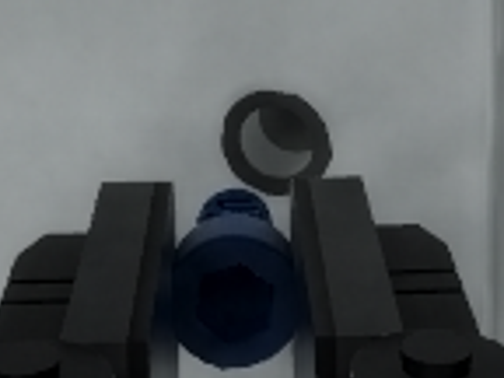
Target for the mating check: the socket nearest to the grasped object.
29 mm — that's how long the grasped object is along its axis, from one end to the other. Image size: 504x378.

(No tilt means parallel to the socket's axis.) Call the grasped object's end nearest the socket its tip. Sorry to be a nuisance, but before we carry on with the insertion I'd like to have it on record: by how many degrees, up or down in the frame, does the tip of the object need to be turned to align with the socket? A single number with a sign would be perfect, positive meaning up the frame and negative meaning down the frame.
+6.5°
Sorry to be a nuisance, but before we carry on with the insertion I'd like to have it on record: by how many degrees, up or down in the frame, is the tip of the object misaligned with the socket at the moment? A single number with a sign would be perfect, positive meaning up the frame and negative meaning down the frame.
-6.5°
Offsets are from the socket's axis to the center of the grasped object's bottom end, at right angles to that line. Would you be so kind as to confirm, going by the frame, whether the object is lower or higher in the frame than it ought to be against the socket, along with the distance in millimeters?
Lower, 6 mm
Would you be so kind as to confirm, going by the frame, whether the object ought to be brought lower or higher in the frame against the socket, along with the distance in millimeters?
Higher, 6 mm
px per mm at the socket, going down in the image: 8.3
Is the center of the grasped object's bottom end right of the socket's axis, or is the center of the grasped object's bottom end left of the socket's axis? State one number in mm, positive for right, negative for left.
-2
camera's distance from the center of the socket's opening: 18.9 cm
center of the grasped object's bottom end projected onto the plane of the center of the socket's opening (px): [259, 188]
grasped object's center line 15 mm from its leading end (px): [234, 262]
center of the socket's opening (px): [275, 143]
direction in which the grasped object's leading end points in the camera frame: [-0.03, -0.09, 1.00]
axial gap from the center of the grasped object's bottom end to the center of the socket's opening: 11 mm
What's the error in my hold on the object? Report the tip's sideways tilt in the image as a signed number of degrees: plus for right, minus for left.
-14.2°
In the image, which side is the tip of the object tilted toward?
Left
